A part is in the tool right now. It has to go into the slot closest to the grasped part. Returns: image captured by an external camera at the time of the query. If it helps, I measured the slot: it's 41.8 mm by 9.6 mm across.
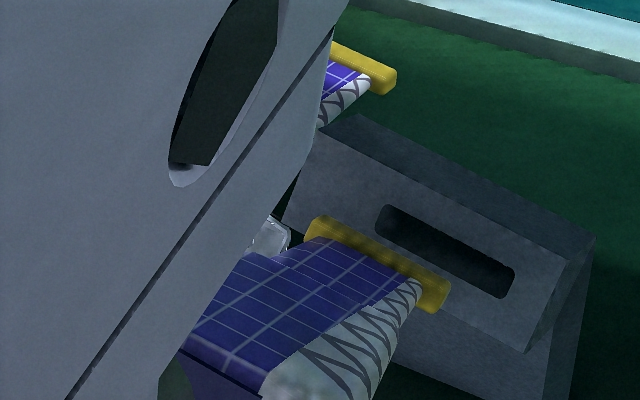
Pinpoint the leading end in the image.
(381, 259)

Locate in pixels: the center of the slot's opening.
(443, 251)

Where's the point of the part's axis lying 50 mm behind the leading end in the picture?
(329, 304)

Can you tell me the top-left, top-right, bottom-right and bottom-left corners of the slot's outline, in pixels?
(384, 201), (517, 271), (503, 301), (372, 231)

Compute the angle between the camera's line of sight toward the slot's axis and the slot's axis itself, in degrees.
23.1°

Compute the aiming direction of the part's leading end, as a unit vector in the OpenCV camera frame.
[0.29, -0.17, 0.94]

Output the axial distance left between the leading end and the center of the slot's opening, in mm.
15.7 mm

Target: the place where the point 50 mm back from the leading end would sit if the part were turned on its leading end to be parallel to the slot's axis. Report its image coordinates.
(305, 307)

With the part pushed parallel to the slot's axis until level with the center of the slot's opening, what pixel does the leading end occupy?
(402, 246)

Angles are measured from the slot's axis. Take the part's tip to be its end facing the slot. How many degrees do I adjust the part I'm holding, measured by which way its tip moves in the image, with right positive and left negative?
6.8°

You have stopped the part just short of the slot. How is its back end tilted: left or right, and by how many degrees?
Right, 6.8°

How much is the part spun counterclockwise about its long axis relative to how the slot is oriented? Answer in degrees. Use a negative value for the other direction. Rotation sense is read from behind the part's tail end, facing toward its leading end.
-2.2

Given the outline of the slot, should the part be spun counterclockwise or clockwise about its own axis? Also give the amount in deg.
Counterclockwise, 2.2°

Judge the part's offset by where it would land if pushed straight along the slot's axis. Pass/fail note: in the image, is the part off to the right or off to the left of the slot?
Off to the left

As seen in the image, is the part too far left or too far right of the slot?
Too far left

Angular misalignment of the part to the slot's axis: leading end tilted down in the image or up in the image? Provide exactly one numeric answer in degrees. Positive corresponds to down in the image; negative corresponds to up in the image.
+1.6

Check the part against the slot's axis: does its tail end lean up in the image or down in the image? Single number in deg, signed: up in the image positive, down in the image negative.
+1.6

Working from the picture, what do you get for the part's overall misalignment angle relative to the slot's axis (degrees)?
7.0°
